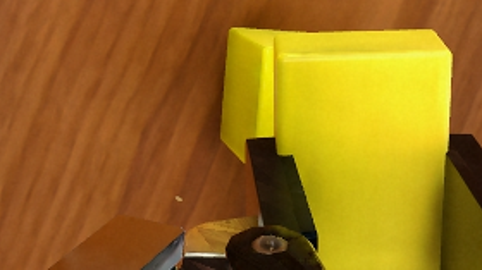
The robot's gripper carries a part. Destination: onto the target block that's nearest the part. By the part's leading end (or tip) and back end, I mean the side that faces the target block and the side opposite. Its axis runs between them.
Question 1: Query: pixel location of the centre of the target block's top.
(319, 114)
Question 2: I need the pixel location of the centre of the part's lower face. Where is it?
(351, 187)
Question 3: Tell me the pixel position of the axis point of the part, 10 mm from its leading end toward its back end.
(361, 210)
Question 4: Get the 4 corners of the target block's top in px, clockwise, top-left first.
(264, 45), (387, 53), (372, 180), (250, 176)
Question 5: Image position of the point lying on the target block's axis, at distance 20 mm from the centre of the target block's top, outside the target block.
(353, 137)
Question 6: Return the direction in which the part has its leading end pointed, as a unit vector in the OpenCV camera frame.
[-0.01, -0.24, 0.97]
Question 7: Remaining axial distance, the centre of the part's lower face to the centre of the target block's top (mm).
35.7 mm
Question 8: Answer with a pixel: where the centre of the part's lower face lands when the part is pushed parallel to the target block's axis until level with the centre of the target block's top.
(290, 137)
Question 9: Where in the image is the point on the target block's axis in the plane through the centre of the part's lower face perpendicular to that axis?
(386, 159)
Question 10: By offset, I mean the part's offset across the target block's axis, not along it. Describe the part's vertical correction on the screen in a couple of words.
Move it up
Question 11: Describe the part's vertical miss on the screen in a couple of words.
Too far down
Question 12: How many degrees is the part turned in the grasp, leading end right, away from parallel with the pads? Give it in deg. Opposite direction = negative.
0
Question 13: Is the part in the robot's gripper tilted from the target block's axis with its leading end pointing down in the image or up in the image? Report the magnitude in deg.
6 degrees up
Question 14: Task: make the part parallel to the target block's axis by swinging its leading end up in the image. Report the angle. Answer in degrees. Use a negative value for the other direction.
-6
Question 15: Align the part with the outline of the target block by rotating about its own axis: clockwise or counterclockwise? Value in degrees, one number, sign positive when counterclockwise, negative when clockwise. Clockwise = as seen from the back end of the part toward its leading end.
-8
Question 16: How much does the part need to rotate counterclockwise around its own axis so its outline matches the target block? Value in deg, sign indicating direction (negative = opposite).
-8
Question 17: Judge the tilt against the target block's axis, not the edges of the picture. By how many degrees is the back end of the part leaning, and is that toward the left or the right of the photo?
12°, toward the left.
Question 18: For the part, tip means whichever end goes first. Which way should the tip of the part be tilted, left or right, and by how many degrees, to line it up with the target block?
Left, 12 degrees
